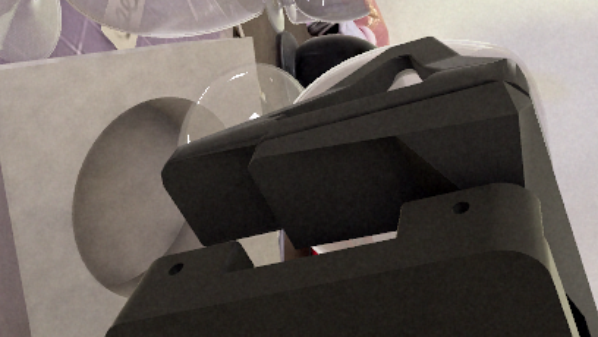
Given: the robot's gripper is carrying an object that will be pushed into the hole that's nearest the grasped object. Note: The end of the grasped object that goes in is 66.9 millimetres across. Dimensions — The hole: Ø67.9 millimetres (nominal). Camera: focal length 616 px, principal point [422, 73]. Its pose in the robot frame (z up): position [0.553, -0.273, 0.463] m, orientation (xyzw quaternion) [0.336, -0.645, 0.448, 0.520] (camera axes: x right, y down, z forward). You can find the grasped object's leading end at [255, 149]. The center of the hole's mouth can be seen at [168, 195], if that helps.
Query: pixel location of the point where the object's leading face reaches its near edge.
[176, 140]

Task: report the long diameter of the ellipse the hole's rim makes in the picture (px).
208 px

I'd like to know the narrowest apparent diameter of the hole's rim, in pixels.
164 px

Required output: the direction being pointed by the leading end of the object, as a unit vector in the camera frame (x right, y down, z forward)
[-0.80, 0.01, 0.60]

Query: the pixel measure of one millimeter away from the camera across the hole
2.4

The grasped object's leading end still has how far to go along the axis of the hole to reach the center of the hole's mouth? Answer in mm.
8.5 mm

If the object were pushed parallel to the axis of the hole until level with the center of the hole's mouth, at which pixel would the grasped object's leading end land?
[239, 149]

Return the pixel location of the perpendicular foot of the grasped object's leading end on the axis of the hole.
[186, 197]

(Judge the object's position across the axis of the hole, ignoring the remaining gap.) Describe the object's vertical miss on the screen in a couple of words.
Too far up

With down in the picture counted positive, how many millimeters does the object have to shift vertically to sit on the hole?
18.5 mm

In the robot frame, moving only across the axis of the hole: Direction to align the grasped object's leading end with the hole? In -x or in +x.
+x

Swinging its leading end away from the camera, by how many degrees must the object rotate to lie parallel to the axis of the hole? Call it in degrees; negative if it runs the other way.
-8

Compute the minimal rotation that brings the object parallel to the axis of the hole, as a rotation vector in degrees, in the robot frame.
[8, -2, 1]

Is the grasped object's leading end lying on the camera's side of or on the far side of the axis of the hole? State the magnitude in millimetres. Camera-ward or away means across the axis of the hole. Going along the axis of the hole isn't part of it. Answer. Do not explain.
Far side, 29.9 mm

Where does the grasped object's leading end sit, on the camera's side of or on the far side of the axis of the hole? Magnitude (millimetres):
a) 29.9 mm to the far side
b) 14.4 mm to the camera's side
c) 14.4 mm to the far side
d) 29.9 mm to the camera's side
a

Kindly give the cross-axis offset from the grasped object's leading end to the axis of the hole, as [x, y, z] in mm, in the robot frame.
[3.1, 31.0, -16.3]

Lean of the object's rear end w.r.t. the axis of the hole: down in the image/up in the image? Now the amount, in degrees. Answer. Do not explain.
Down, 2°

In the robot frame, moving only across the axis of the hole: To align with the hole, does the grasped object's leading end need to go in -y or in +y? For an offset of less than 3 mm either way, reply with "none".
+y
